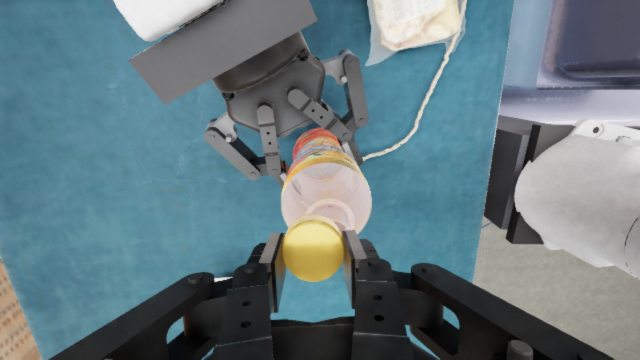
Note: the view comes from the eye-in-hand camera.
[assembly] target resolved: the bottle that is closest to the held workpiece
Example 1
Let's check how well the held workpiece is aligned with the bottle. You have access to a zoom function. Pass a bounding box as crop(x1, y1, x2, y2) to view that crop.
crop(260, 190, 380, 310)
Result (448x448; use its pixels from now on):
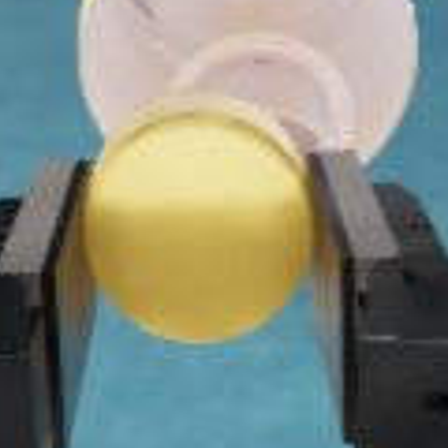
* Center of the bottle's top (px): (264, 182)
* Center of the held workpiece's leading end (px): (199, 193)
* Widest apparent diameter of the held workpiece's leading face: 212 px
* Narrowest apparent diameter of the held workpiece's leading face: 208 px
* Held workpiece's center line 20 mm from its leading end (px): (199, 230)
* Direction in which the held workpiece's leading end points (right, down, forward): [-0.03, -0.03, 1.00]
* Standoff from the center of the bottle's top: 7.3 mm
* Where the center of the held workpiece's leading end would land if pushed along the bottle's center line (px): (199, 168)
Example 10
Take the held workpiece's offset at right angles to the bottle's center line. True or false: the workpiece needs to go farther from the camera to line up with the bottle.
True
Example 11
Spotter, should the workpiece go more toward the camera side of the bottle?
No
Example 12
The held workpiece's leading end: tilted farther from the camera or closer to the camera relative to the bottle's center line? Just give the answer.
Farther
